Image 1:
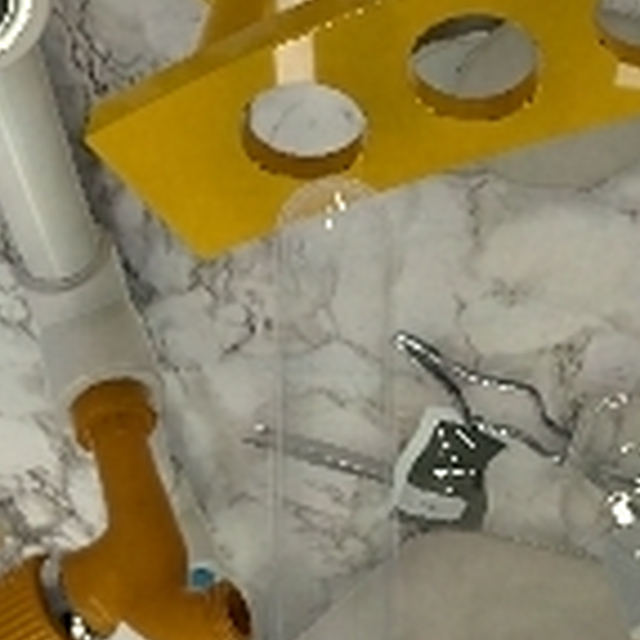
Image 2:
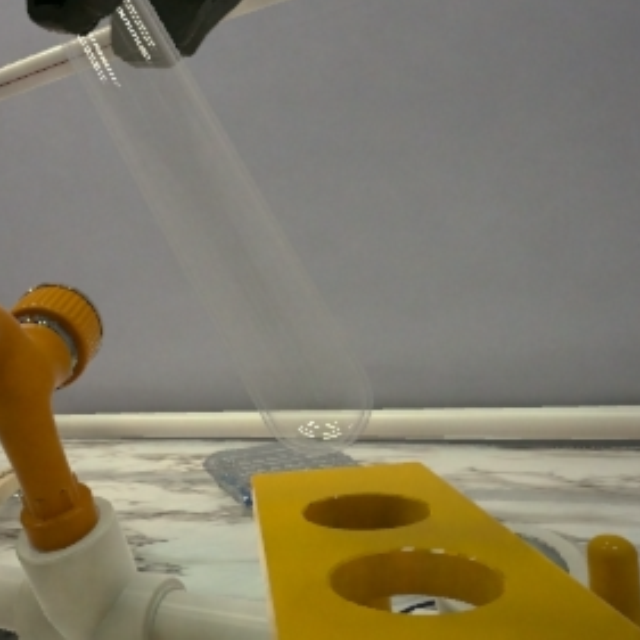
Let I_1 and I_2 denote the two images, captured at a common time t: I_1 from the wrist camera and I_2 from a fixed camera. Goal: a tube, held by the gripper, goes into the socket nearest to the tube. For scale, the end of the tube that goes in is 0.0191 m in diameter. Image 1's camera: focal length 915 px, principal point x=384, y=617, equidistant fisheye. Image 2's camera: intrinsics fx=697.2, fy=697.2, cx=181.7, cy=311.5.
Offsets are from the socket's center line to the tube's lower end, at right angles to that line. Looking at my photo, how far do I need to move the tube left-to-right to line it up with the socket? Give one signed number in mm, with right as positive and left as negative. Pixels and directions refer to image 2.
+2.7 mm
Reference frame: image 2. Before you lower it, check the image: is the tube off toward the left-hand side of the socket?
Yes
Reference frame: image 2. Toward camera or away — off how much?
5.7 mm toward the camera.
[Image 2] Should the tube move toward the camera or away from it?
away
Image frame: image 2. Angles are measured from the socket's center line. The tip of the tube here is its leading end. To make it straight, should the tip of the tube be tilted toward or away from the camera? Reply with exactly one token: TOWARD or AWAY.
AWAY
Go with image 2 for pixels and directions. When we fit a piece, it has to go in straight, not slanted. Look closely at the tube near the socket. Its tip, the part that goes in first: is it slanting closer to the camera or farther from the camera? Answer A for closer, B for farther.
A
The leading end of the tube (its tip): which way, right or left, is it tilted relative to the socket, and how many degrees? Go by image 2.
Right, 24°
